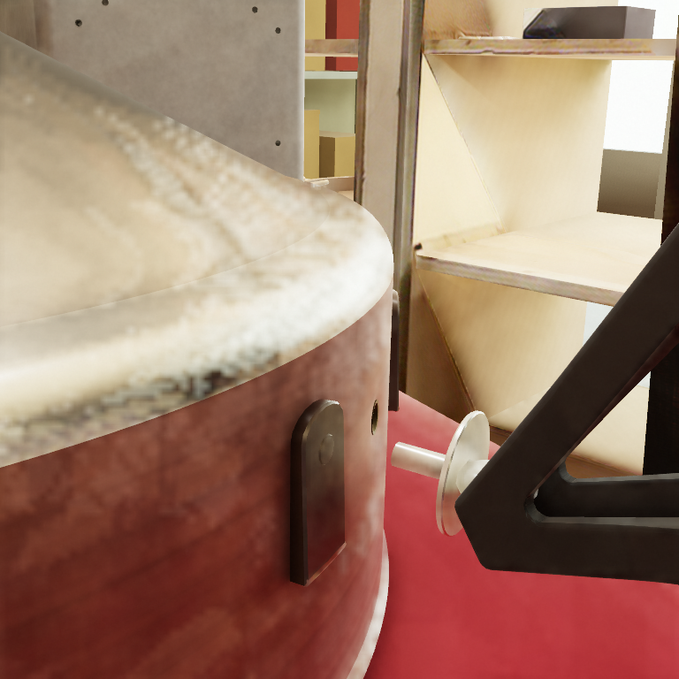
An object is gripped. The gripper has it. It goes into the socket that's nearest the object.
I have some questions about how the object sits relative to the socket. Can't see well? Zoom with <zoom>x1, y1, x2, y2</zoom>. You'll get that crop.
<zoom>350, 360, 500, 510</zoom>
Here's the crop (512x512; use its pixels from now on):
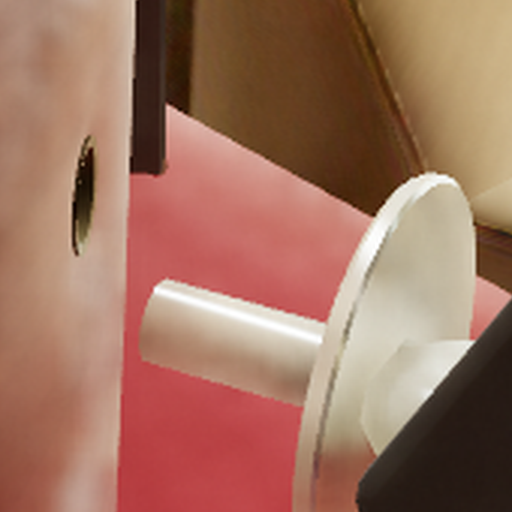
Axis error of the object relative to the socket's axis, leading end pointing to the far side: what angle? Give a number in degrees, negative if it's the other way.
14
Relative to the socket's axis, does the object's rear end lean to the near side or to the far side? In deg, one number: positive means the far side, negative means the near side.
-14
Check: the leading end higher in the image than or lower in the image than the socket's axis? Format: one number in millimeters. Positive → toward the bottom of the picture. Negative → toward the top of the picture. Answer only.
7.5
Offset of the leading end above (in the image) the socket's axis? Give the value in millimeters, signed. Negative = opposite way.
-7.5
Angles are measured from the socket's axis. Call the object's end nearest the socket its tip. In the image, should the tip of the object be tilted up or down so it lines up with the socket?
down
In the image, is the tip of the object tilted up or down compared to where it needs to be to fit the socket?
up
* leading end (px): (157, 320)
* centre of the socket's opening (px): (88, 196)
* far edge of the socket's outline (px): (95, 198)
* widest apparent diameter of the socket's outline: 97 px
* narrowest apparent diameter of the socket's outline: 14 px
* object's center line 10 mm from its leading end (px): (300, 361)
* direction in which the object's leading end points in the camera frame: [-0.87, -0.20, 0.44]
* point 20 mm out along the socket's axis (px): (399, 227)
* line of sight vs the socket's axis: 82°
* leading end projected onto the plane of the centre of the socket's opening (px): (80, 312)
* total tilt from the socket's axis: 17°
